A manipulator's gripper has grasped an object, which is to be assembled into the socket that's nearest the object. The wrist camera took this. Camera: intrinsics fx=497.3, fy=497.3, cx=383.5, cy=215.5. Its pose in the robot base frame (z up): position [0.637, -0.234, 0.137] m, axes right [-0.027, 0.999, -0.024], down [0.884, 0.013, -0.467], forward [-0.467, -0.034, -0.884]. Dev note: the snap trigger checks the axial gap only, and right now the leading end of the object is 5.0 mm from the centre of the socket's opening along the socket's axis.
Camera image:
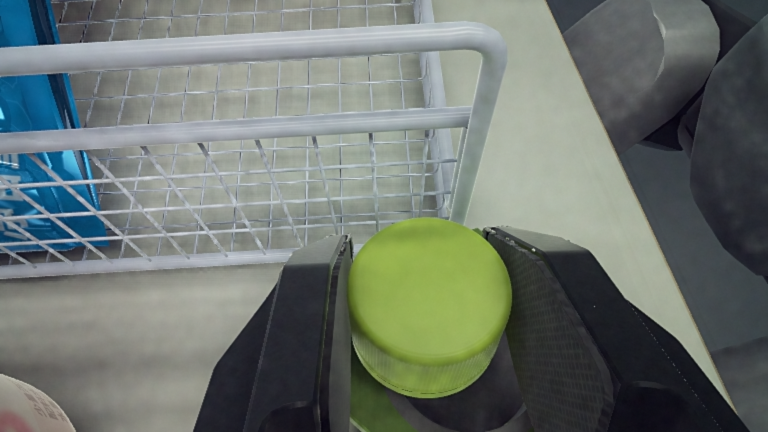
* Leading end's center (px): (423, 324)
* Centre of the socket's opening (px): (466, 349)
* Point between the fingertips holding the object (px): (417, 234)
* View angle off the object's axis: 24 degrees
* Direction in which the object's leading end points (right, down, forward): [0.01, 0.58, 0.81]
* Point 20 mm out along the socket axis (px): (480, 323)
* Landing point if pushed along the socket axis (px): (422, 330)
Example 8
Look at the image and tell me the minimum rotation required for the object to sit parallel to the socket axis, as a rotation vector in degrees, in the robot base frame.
[0, 8, 0]
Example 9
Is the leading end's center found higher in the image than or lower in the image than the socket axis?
Higher
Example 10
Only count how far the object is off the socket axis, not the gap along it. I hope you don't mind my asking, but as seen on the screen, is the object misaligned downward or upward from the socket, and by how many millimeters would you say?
Upward, 4.0 mm
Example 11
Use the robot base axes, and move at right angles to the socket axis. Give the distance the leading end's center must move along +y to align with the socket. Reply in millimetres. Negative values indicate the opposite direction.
9.0
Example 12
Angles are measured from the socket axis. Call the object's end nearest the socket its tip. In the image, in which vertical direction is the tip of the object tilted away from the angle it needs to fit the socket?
Down
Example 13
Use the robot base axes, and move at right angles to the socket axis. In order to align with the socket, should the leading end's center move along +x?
Yes
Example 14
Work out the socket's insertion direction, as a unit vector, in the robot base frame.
[0.00, 0.00, -1.00]
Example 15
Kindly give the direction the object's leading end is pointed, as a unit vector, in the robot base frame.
[0.14, -0.01, -0.99]
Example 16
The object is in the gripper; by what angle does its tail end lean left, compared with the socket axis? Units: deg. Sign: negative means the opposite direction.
-1
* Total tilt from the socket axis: 8 degrees
